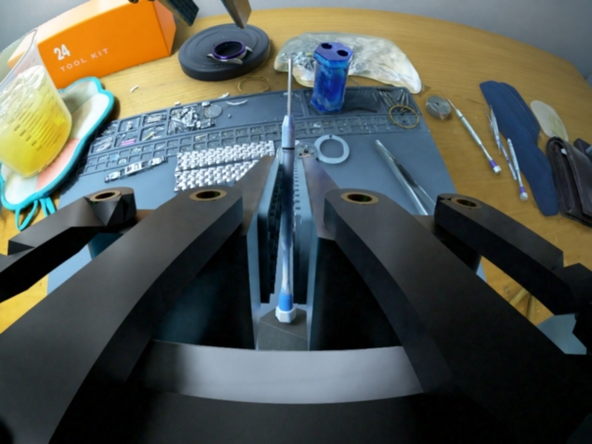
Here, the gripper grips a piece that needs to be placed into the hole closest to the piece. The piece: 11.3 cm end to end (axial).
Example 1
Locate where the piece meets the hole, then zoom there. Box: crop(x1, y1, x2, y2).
crop(220, 230, 350, 360)
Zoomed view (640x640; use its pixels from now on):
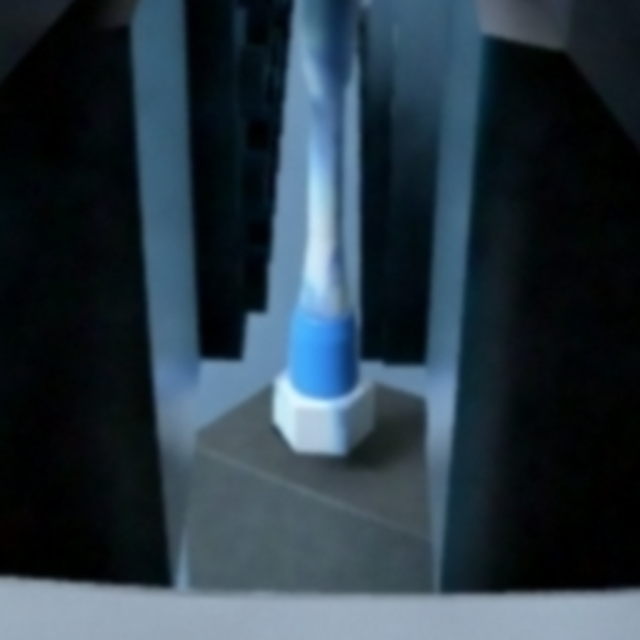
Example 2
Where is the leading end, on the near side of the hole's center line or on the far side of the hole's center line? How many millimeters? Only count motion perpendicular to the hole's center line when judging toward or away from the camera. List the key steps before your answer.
Leading end at (323, 428), hole at (321, 429)
Gap along the axis ≈ 4.3 mm
Pushed straight in, it lands at (323, 465)
Its miss has a component of 35.3 px to the near side
Scale that way ≈ 5.13 px/mm
Offset = 35.3 / 5.13 = 6.9 mm
=> Near side, 6.9 mm
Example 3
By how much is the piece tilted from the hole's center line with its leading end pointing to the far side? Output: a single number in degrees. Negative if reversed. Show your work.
Leading end at (323, 428)
30 mm back along its center line: (327, 159)
If it were straight, that would be at (328, 141)
The difference has a component of 15.0 px to the near side
At about 3.8 px/mm, that's 15.0 / 3.8 = 3.9 mm
Its back end leans asin(3.9 / 30) = 7° that way, so its leading end points to the far side
=> 7
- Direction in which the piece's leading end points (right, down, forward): [-0.03, 0.94, 0.33]
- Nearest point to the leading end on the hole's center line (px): (321, 394)
